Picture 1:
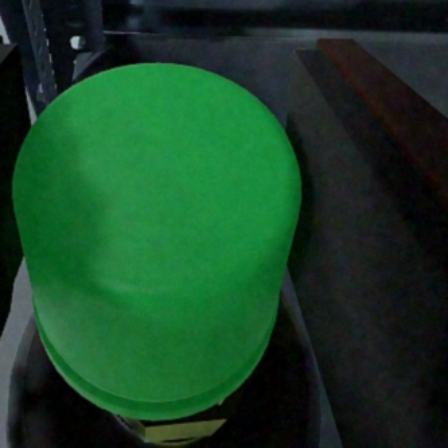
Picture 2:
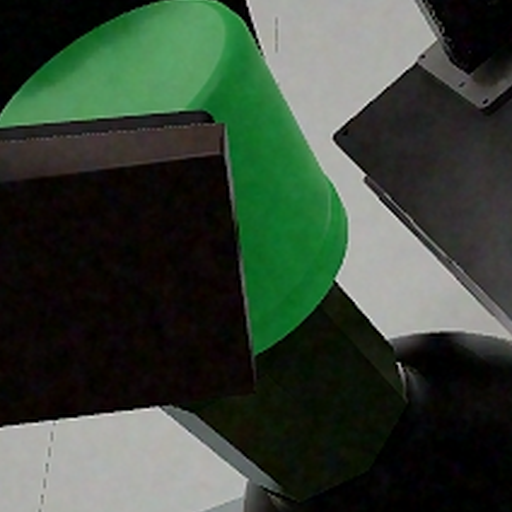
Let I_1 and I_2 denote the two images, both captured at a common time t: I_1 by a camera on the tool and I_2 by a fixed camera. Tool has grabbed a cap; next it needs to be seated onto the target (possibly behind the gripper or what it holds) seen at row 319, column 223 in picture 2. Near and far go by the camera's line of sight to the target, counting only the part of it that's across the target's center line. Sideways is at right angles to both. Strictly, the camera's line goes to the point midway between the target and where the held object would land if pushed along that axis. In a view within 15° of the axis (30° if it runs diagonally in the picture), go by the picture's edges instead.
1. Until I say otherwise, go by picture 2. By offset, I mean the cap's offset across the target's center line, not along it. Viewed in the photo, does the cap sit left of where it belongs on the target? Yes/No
No
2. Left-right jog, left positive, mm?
4 mm
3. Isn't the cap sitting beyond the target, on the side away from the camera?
Yes
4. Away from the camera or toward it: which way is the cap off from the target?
away
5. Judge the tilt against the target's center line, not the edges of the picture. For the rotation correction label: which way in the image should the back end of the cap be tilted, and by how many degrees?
Left, 9°
